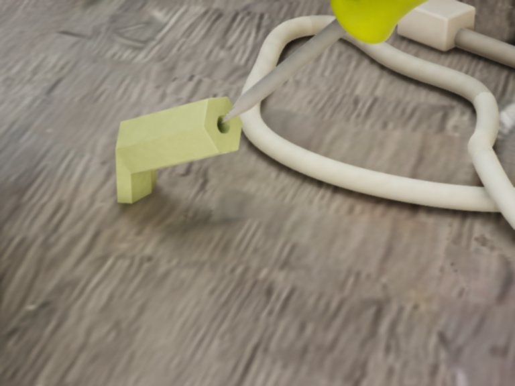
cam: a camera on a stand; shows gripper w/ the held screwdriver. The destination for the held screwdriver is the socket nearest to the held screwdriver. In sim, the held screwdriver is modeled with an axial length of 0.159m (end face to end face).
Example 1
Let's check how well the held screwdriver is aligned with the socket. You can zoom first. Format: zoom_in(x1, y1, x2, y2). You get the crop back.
zoom_in(180, 60, 280, 160)
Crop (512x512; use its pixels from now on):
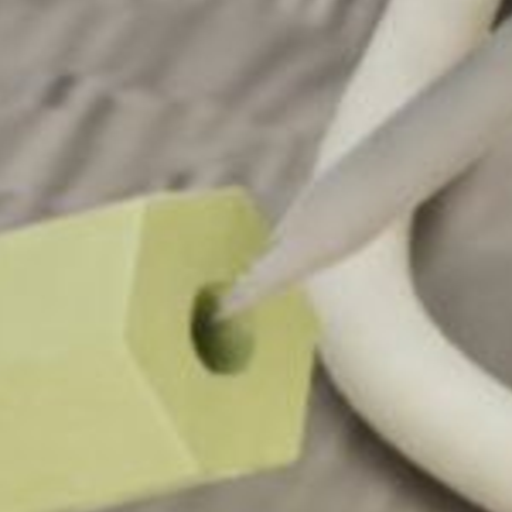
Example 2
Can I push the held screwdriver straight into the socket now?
Not yet. Swing the held screwdriver's back end 18° toward the bottom of the picture and 6° further from the camera, pivoting on its leading end. Shift the held screwdriver 2 mm toward the bottom of the picture. Then guide it straight in.
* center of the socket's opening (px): [222, 328]
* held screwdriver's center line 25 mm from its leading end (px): [452, 121]
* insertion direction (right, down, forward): [-0.78, 0.17, 0.61]
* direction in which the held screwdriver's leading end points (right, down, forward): [-0.60, 0.44, 0.67]
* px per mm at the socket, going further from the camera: 9.1
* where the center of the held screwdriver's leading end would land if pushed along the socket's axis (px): [215, 305]
